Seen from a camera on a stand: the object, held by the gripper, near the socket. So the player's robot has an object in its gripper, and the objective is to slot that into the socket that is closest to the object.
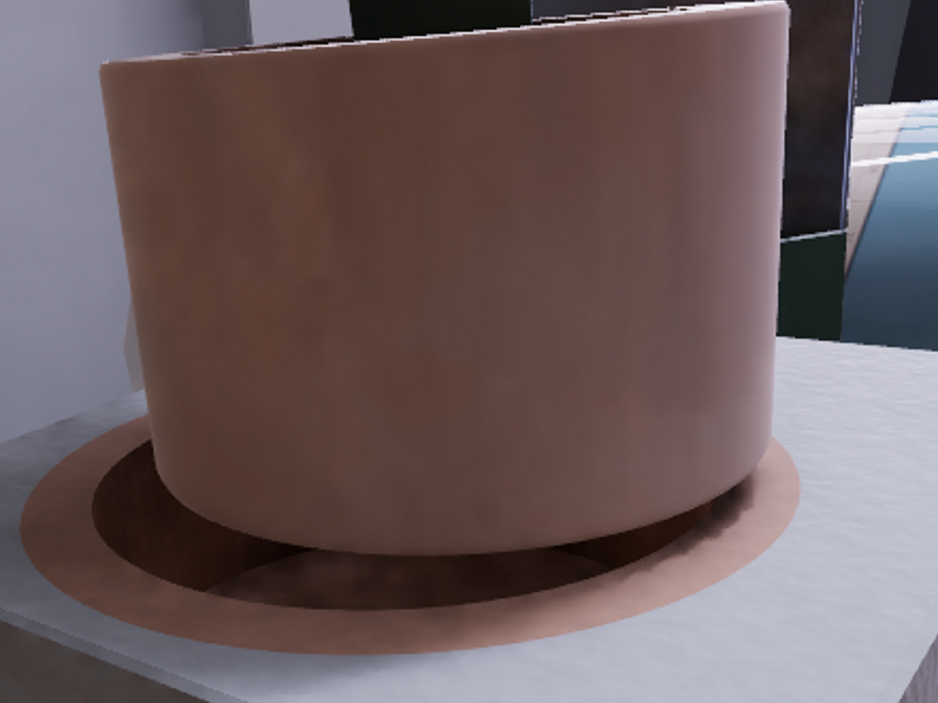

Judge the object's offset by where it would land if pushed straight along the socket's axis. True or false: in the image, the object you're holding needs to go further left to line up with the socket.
True
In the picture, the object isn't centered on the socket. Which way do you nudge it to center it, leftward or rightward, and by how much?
Leftward, 7.4 mm
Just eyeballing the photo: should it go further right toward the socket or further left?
It should go further left.
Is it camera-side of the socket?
No.
